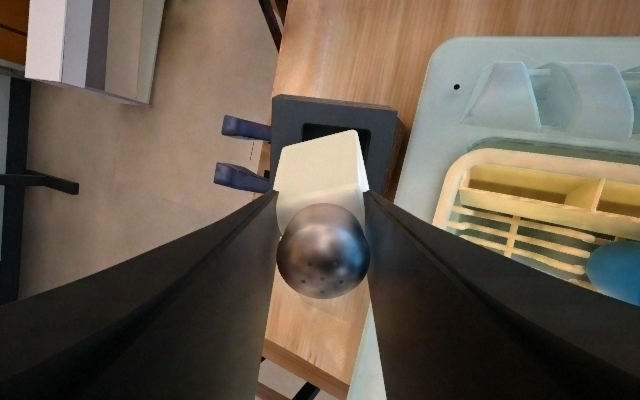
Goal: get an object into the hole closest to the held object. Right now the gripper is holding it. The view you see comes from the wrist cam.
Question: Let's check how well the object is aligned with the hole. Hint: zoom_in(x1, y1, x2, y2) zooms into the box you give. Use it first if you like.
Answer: zoom_in(210, 80, 470, 340)
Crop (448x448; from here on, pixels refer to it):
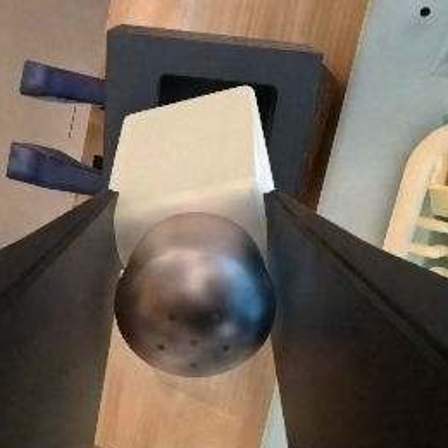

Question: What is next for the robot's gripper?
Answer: Roll the object 20° clockwise, as seen from its rear end. Move the object 2.9 mm right and 3.6 mm farther from the camera. Then slide it straight in.

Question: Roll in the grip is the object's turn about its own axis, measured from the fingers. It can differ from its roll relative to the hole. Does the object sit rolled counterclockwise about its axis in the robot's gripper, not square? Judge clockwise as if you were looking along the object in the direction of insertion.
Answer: Yes
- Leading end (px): [202, 160]
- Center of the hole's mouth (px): [211, 138]
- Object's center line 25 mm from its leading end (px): [201, 197]
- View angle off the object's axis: 20°
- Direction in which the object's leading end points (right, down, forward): [0.04, -0.43, 0.90]
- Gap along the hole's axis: 34.2 mm
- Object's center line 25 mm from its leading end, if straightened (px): [201, 193]
